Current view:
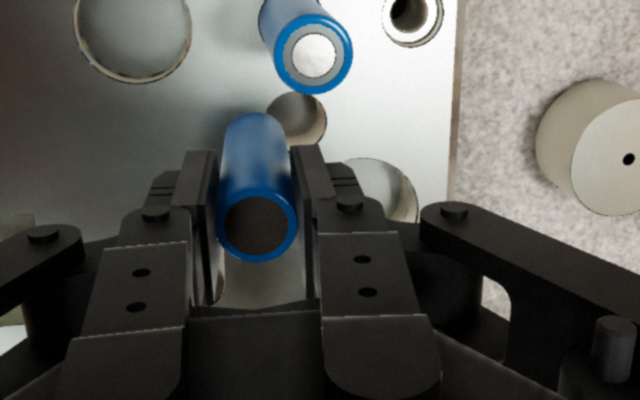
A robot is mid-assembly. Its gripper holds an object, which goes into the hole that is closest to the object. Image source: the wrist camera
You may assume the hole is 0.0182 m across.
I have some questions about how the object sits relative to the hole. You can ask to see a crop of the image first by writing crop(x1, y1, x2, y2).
crop(160, 40, 410, 290)
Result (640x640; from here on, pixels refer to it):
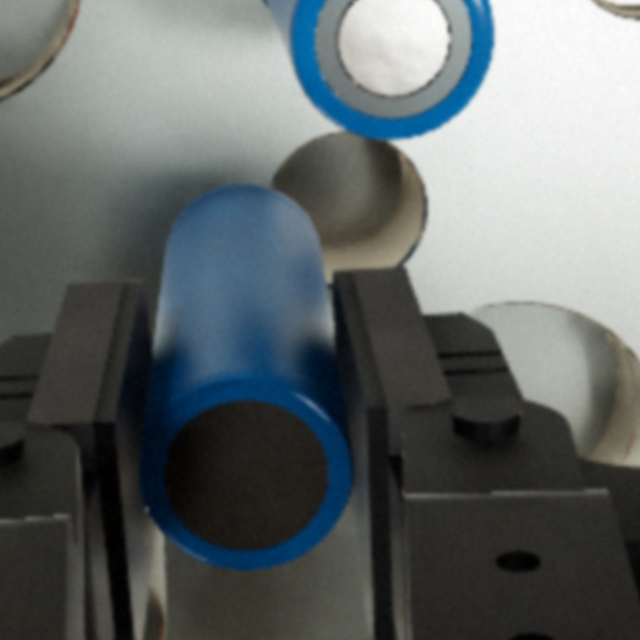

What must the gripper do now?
Swing the object's back end 3° right, pivoting on its leading end. Shift the object 13.1 mm right and 1.1 mm toward the camera. Then slide it straight in.

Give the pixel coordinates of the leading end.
x=243, y=256

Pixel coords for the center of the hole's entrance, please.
x=346, y=211

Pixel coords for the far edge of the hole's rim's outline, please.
x=367, y=282

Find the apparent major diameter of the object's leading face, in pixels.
155 px

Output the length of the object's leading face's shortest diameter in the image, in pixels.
148 px

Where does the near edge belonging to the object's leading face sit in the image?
x=221, y=184

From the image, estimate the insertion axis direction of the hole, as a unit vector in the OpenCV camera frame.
[-0.15, -0.39, 0.91]

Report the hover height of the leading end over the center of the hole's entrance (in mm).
2.0 mm

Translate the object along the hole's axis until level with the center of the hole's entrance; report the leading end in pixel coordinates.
x=242, y=251
